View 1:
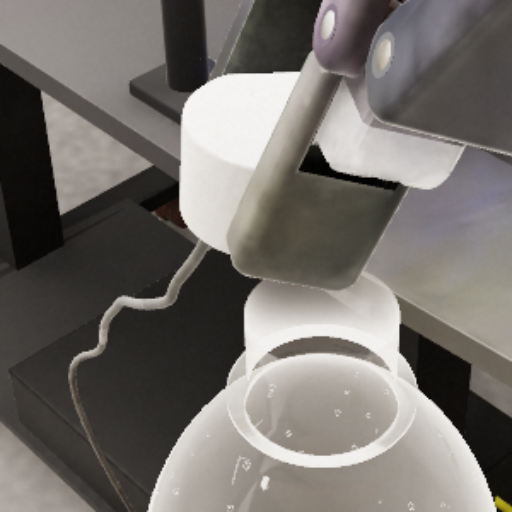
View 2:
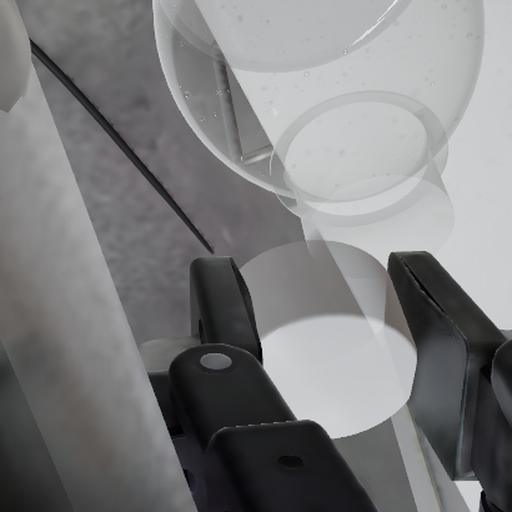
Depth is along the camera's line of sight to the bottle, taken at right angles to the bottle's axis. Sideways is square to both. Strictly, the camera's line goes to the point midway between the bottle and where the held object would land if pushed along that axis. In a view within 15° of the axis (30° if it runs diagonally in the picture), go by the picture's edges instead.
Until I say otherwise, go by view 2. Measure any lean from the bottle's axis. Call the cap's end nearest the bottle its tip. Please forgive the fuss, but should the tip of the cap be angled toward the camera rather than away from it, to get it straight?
Yes

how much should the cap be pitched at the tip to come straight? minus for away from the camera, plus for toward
+5°

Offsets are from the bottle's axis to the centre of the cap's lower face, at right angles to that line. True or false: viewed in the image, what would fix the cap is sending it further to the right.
True

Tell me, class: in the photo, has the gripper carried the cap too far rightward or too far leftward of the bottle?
It has carried it too far leftward.

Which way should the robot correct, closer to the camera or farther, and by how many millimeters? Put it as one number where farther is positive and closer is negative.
-1.1 mm
